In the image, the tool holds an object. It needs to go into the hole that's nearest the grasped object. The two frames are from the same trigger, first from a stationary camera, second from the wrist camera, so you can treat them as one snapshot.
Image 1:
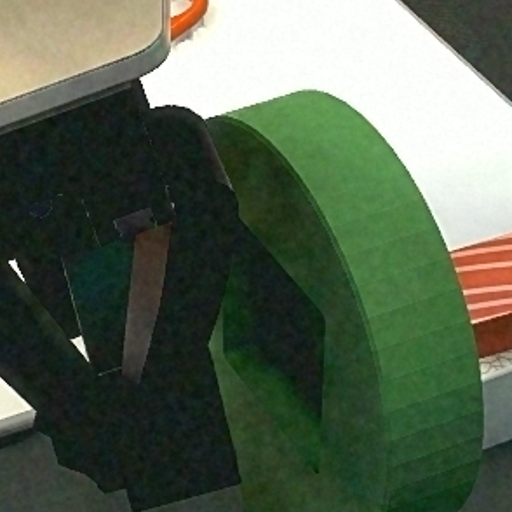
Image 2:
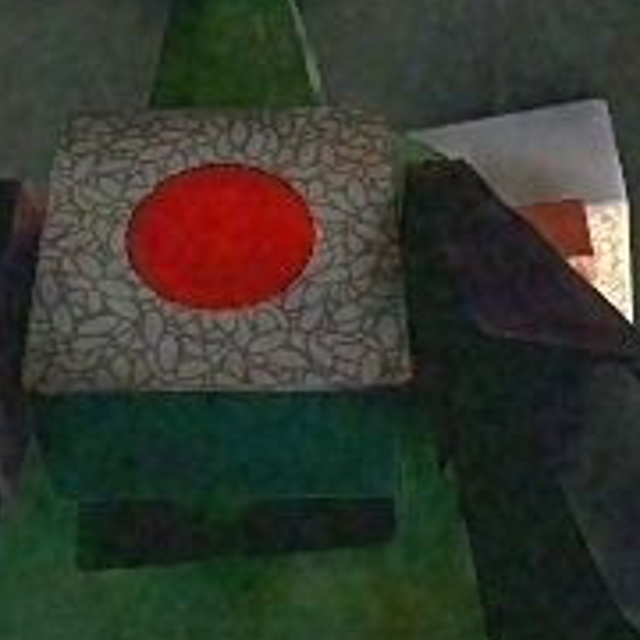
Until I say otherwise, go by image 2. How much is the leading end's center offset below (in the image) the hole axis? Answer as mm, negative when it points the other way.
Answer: -0.7

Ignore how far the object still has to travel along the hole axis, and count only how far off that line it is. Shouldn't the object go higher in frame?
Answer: No

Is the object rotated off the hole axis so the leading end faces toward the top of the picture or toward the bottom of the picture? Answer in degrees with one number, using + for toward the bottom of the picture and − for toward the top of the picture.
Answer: 10.4

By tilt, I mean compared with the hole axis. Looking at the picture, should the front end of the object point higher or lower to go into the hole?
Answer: higher

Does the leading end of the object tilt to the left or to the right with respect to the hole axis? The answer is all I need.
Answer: Left

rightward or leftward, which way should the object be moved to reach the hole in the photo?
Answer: leftward

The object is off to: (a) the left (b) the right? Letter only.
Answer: b
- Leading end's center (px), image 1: [204, 349]
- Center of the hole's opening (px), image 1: [271, 337]
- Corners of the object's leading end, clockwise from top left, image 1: [166, 212], [209, 341], [244, 487], [200, 355]
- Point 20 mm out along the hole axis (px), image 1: [170, 371]
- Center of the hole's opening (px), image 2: [229, 398]
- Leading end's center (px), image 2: [228, 350]
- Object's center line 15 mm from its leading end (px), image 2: [222, 267]
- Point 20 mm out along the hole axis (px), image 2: [175, 329]
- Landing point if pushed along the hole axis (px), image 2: [256, 389]
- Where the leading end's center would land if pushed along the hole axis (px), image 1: [262, 330]

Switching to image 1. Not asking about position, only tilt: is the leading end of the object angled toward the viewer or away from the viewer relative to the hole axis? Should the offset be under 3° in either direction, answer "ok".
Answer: Toward

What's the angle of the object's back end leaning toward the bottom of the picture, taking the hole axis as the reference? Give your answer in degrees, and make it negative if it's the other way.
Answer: -2.6
